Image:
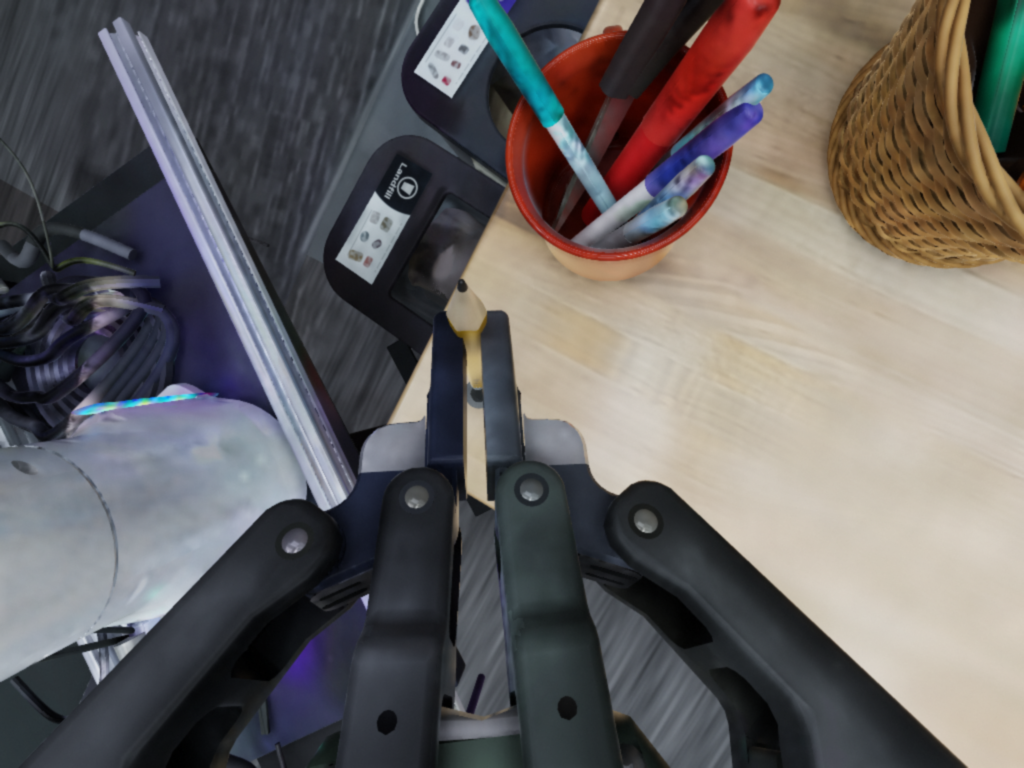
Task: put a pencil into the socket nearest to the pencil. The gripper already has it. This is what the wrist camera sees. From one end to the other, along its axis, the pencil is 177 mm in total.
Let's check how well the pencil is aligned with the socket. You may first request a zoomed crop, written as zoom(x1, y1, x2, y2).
zoom(430, 330, 530, 430)
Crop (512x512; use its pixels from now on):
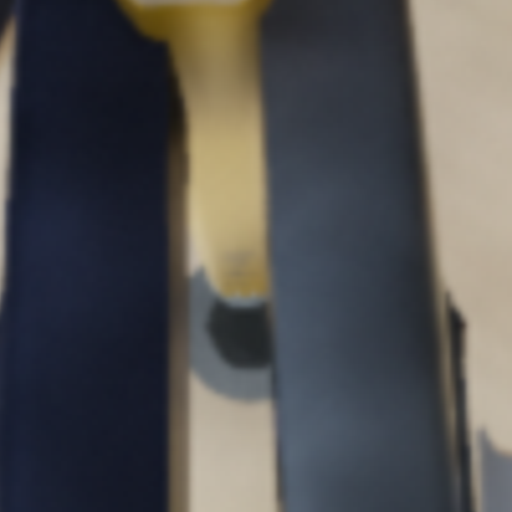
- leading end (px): (245, 270)
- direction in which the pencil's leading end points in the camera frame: [-0.06, 0.09, 0.99]
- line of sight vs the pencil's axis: 5.1 deg

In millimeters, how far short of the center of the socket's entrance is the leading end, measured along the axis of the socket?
Hard to tell from nearly end-on: about 0 to 18 mm. A side view would help.
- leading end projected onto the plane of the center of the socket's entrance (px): (260, 268)
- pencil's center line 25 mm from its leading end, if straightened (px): (178, 283)

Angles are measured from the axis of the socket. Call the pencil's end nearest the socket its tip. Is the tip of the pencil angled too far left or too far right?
Too far left

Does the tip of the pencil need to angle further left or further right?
Further right

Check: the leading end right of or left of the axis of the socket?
right

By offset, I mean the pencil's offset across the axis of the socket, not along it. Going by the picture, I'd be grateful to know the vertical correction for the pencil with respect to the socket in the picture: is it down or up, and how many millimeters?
Down, 6.0 mm

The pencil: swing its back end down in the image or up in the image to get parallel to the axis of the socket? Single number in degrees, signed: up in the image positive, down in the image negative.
-7.7

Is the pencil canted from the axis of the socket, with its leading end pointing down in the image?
yes
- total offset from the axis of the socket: 6.1 mm
